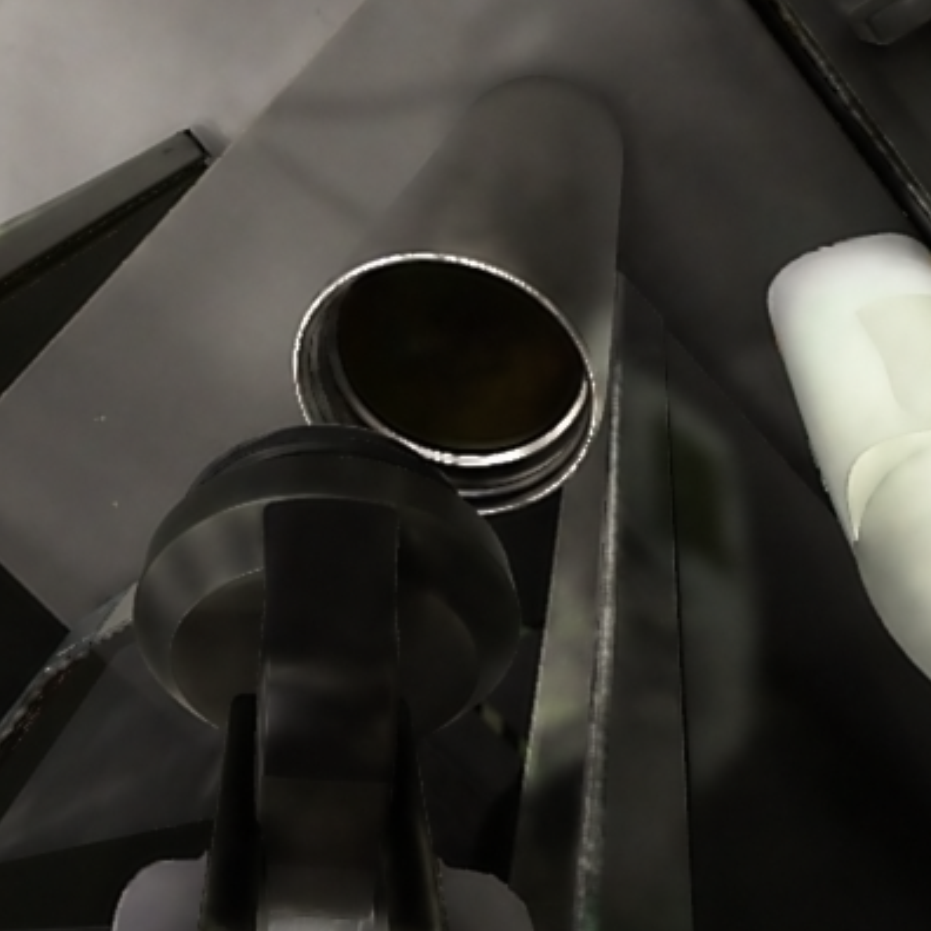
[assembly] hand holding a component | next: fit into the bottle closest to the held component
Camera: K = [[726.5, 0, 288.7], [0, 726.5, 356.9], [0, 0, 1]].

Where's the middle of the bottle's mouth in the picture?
[433, 396]

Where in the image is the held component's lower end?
[324, 529]

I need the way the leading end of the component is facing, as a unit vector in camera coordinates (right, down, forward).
[0.05, -0.52, 0.85]

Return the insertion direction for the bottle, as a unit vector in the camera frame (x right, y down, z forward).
[0.38, -0.49, 0.78]

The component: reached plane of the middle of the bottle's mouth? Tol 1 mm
No

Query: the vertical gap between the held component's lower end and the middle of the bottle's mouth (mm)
31.0 mm

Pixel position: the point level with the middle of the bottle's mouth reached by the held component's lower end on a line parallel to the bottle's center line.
[365, 448]

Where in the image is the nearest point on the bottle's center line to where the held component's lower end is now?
[400, 476]

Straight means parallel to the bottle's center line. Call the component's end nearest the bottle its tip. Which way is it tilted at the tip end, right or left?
left

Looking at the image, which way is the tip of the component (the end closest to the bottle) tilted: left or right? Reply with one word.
left

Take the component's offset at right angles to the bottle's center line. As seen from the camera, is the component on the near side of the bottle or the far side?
far

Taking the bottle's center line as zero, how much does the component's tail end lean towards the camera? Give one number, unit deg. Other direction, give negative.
6

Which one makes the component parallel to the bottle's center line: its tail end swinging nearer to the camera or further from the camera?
Further
